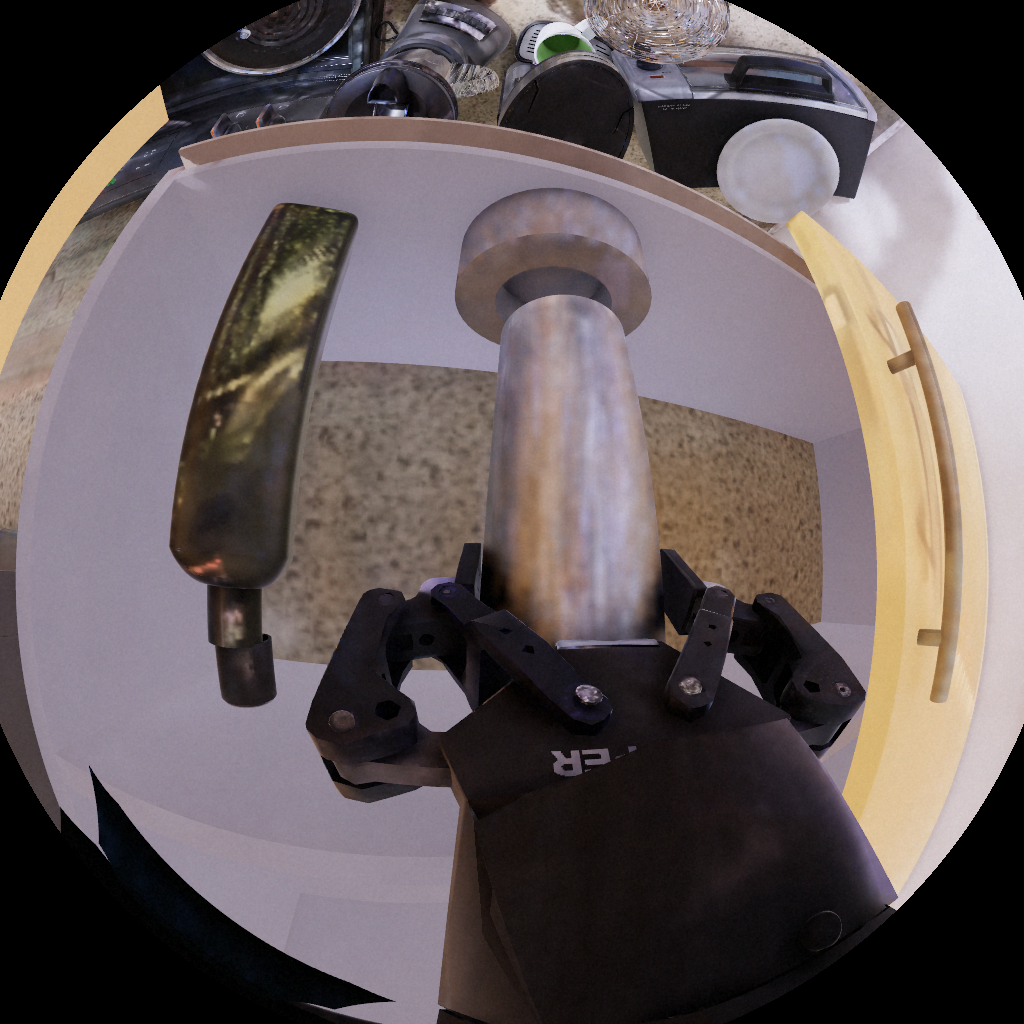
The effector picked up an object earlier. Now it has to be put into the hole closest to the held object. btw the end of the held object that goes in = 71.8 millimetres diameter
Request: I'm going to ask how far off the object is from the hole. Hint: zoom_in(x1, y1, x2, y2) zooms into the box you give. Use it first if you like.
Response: zoom_in(280, 100, 870, 690)
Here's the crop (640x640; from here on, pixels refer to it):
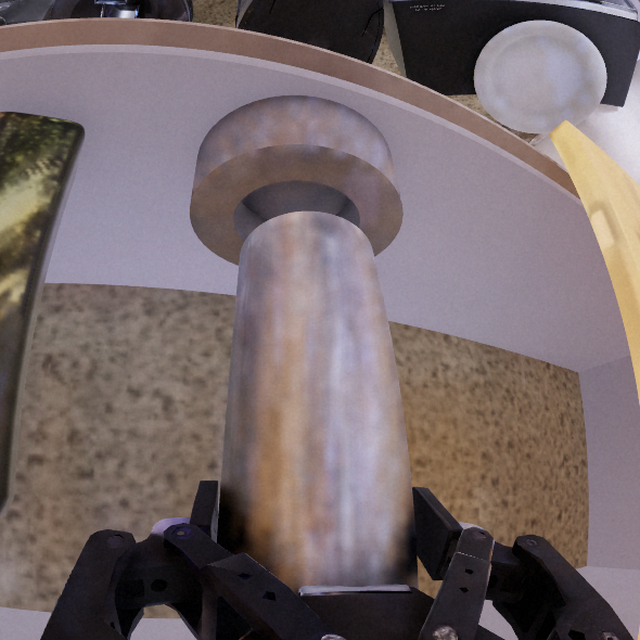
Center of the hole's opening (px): [296, 223]
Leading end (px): [306, 260]
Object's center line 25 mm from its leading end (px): [309, 295]
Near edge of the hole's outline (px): [294, 180]
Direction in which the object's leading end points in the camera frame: [0.03, -0.95, 0.31]
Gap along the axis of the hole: 34 mm
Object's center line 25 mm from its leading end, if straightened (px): [307, 300]
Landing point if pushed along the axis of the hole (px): [304, 212]
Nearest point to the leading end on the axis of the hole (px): [297, 269]
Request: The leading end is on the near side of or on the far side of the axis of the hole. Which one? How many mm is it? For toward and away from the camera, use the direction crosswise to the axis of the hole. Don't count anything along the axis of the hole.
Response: 10 mm to the near side
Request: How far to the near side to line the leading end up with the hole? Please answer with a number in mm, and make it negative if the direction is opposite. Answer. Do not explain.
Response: -10
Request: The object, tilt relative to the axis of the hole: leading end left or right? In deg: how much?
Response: 1° left
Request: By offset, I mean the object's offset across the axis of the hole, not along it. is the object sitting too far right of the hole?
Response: yes
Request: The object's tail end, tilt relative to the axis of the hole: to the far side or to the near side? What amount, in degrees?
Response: 10° to the near side
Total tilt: 10°
